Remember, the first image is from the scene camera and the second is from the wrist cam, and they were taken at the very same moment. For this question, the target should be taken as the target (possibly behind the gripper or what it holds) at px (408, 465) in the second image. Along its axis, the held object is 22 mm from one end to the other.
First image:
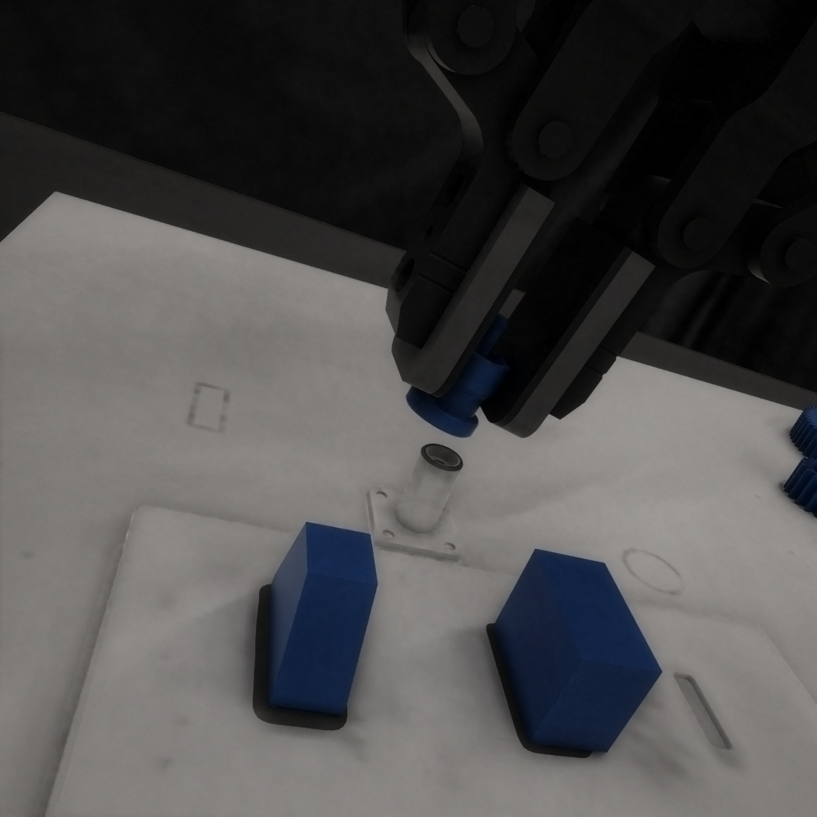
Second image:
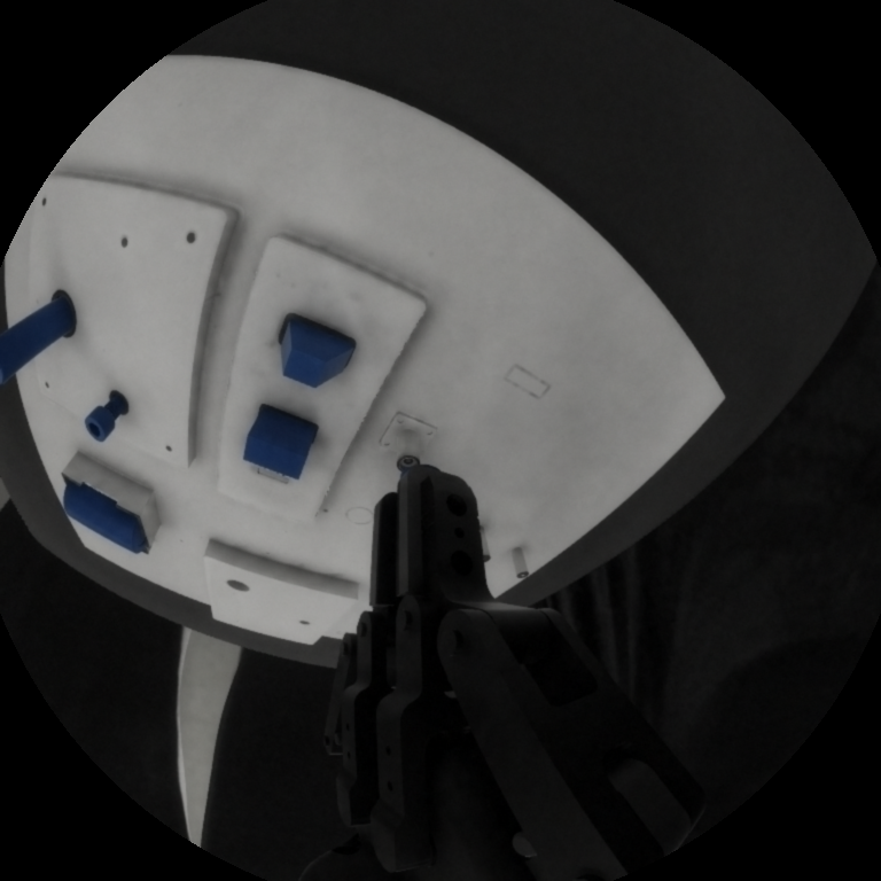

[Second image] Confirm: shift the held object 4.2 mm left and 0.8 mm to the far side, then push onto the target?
No. Tilt the held object's back end 13 degrees to the near side, pivoting on its leading end. Then make that move, and push it straight on.
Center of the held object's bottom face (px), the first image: (437, 416)
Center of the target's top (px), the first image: (442, 455)
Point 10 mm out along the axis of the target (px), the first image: (462, 410)
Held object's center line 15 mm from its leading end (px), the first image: (480, 349)
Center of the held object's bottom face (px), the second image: (421, 475)
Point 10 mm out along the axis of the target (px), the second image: (409, 486)
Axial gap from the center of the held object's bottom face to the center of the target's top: 5.9 mm
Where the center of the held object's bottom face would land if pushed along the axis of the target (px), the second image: (420, 463)
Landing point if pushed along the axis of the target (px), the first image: (426, 442)
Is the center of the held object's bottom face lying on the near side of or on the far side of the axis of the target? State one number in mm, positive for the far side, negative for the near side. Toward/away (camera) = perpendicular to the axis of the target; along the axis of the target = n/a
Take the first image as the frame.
+2.1
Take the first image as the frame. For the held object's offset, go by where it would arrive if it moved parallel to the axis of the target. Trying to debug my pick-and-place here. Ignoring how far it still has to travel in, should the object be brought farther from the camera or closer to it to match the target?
Closer
